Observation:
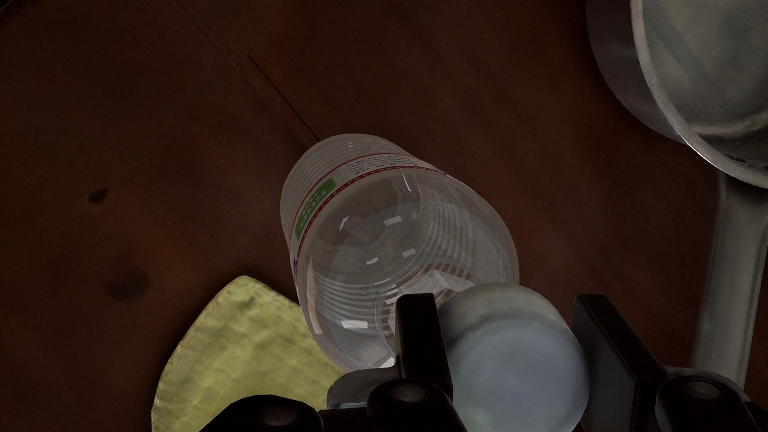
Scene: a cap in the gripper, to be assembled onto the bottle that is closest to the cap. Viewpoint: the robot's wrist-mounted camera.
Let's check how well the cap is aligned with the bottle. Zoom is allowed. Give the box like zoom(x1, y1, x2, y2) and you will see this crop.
zoom(350, 122, 660, 432)
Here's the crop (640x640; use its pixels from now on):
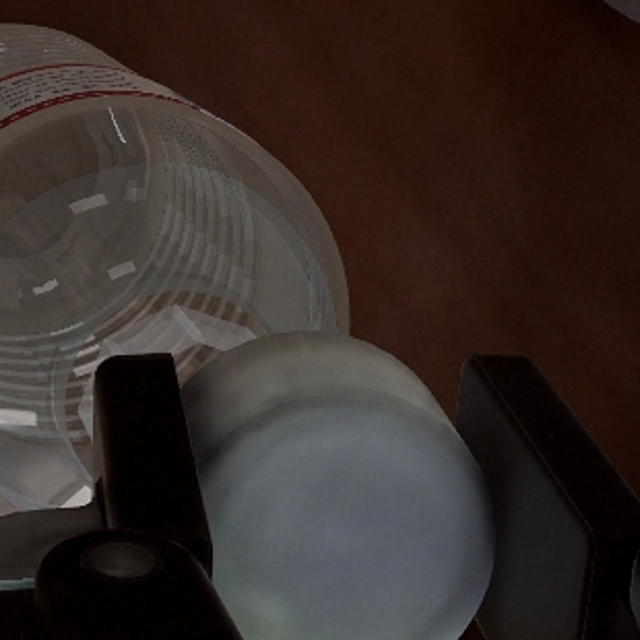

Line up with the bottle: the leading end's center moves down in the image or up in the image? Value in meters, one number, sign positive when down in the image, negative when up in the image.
0.007

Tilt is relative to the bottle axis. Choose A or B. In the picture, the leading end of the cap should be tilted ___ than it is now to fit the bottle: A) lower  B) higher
A

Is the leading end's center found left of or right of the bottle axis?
right

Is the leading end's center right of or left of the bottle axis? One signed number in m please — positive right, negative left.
0.001

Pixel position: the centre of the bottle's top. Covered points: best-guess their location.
(202, 434)

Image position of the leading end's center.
(298, 480)

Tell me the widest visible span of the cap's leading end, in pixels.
316 px

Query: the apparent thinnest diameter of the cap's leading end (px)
293 px

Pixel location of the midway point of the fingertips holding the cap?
(300, 446)

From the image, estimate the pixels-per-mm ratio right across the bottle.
8.5

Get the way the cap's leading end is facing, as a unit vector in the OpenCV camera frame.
[-0.05, -0.22, 0.97]

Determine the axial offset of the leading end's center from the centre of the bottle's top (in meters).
0.037 m

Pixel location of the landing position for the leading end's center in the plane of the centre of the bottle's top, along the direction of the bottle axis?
(210, 375)
